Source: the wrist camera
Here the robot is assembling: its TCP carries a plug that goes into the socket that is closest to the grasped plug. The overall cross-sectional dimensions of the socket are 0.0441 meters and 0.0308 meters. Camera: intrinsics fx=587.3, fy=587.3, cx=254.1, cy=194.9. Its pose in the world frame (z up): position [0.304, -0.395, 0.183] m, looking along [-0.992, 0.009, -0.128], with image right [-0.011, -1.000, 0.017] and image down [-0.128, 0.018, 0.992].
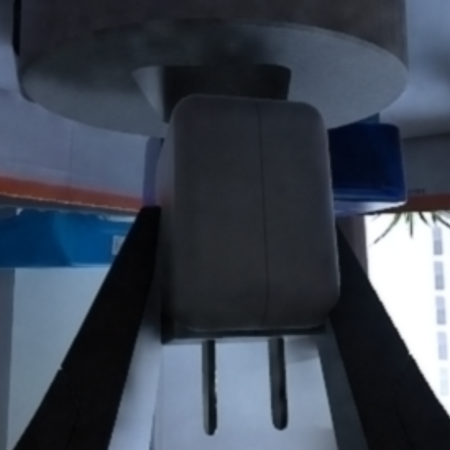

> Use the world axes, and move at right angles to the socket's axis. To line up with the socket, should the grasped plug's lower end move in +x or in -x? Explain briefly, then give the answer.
Move right ≈ -2.7 mm, along [-0.06, -1.00, 0.00]
Move away from the camera ≈ 7.2 mm, along [-1.00, 0.06, 0.00]
x: -2.7 × -0.06 + 7.2 × -1.0 = -7.0 mm
Final answer: -x

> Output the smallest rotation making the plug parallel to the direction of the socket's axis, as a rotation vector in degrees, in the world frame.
[-2, -9, 0]

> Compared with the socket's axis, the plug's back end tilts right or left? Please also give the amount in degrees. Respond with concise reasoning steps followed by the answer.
Leading end at [231, 129]
50 mm back along its center line: [240, 380]
If it were straight, that would be at [234, 376]
The difference has a component of 5.4 px right
At about 5.24 px/mm, that's 5.4 / 5.24 = 1.0 mm
Its back end leans asin(1.0 / 50) = 1° that way, so its leading end points left
Final answer: Right, 1 degree

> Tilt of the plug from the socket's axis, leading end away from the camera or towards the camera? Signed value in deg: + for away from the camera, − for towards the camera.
9

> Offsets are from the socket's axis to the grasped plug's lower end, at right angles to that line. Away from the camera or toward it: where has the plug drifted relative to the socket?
Toward it

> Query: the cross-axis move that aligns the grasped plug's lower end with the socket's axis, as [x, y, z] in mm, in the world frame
[-7.0, 3.2, 0.0]

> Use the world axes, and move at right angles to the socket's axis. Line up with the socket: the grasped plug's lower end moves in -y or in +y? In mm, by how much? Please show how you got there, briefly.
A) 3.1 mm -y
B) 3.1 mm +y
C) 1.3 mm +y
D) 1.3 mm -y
Move right ≈ -2.7 mm, along [-0.06, -1.00, 0.00]
Move away from the camera ≈ 7.2 mm, along [-1.00, 0.06, 0.00]
y: -2.7 × -1.0 + 7.2 × 0.06 = 3.1 mm
Final answer: B

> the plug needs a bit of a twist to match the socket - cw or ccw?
ccw

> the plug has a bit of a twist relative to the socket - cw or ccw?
cw

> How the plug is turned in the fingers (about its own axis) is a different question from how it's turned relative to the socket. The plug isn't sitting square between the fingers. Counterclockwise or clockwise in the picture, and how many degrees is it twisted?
Clockwise, 15°

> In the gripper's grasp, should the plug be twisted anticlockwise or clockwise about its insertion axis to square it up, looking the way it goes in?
Anticlockwise

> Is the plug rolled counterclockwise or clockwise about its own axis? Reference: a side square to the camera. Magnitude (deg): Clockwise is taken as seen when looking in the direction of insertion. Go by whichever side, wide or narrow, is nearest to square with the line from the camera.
Clockwise, 13 degrees
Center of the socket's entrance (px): [218, 99]
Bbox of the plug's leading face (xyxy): [160, 85, 319, 160]
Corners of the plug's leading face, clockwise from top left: [181, 85], [319, 96], [267, 160], [160, 155]
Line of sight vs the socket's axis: 73 degrees
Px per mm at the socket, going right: 4.5
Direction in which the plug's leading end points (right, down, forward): [-0.04, -0.96, 0.28]
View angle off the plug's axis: 67 degrees
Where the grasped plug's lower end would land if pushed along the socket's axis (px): [230, 89]
